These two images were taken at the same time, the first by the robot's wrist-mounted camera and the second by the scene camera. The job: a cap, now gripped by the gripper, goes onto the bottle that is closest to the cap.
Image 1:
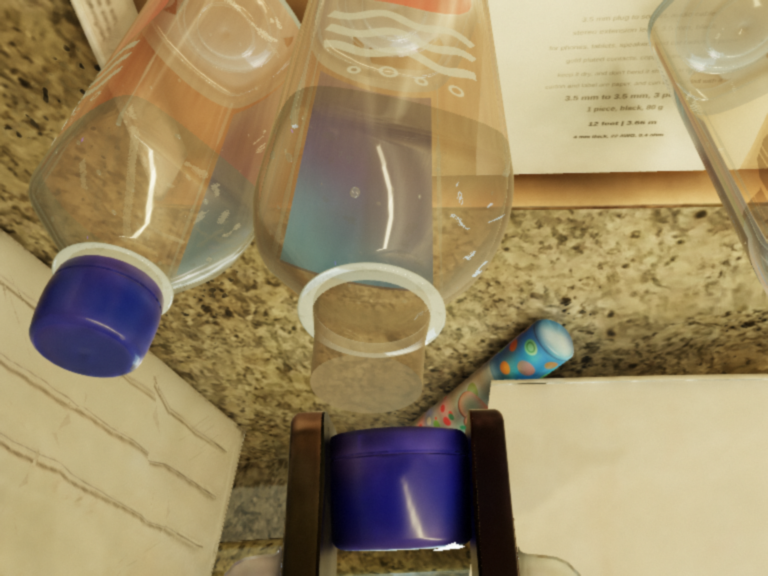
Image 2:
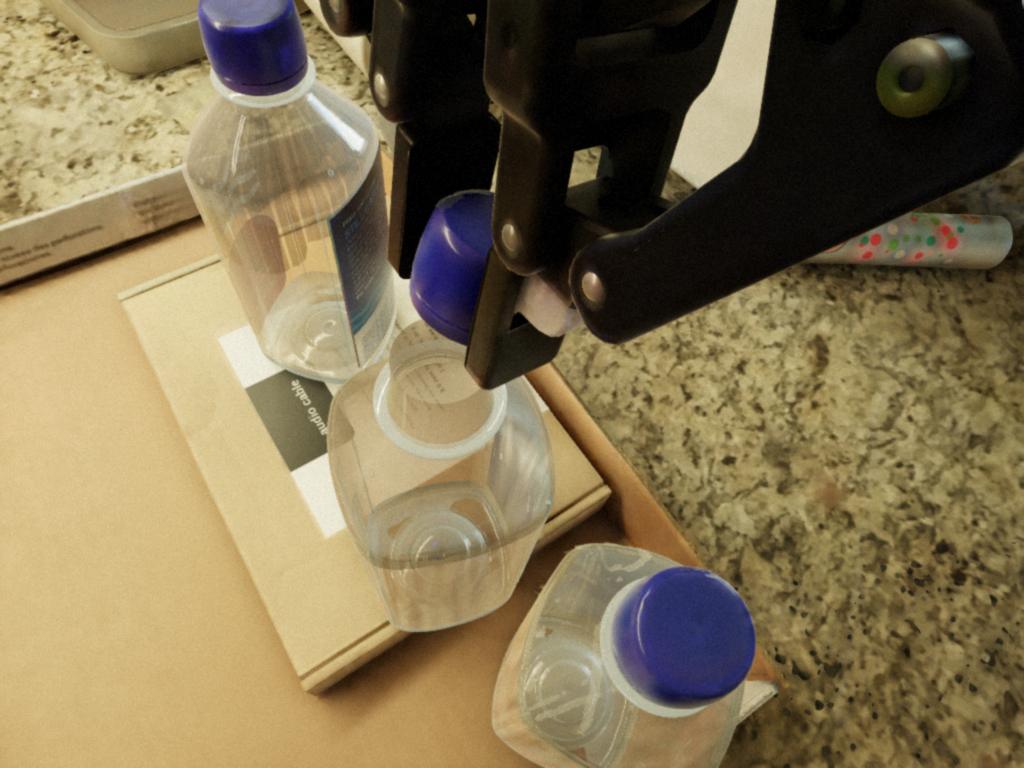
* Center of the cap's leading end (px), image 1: (397, 436)
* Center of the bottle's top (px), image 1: (365, 386)
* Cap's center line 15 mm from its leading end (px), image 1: (400, 511)
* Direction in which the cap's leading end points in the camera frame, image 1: [-0.04, -0.93, 0.36]
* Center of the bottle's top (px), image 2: (441, 358)
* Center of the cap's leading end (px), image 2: (472, 304)
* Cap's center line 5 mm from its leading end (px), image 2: (478, 288)
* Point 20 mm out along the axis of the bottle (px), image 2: (440, 305)
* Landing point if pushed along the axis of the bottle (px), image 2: (471, 317)
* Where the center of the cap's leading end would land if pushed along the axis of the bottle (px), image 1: (397, 415)
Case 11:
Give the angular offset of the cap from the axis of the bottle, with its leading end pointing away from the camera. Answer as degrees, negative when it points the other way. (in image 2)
-14
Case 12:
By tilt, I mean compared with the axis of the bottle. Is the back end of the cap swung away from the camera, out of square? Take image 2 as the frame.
Yes
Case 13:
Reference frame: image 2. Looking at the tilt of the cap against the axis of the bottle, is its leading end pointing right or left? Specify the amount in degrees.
14° left
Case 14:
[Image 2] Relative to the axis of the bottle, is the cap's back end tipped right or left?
Right
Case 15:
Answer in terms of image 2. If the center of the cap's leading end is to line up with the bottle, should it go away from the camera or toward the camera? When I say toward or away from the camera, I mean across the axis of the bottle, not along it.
Toward
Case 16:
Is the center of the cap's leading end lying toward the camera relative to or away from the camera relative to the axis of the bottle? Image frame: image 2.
Away
